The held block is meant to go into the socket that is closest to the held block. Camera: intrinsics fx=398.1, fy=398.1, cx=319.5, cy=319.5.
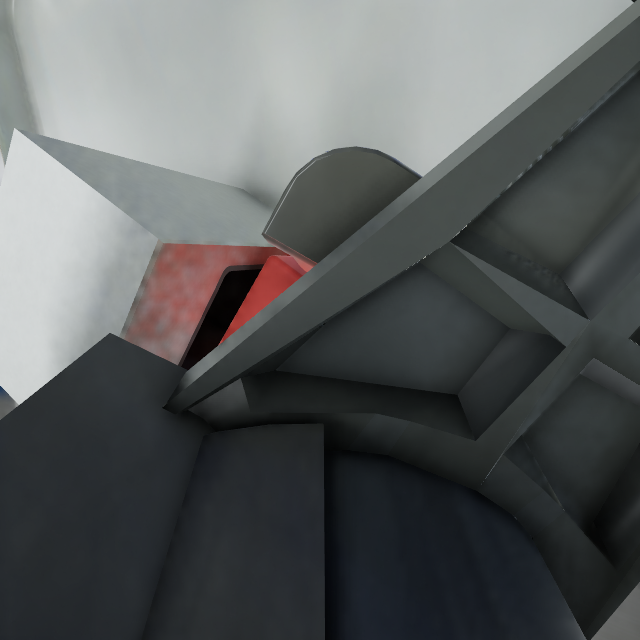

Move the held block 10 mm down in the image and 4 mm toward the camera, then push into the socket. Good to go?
Not yet. Twist the held block 2 degrees counterclockwise, as seen from its rear end. Then make that move, and slide it straight in.
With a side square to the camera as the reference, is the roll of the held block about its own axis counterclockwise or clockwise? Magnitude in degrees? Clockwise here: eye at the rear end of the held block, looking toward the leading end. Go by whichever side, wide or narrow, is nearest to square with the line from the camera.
Counterclockwise, 21 degrees
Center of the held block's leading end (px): [269, 300]
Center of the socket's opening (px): [239, 317]
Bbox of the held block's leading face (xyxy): [210, 252, 318, 355]
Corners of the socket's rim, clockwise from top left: [227, 271], [293, 266], [248, 349], [175, 378]
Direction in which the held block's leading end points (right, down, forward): [-0.78, -0.59, 0.21]
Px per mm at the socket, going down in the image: 3.2
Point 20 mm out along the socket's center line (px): [287, 355]
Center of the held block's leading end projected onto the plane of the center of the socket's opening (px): [262, 295]
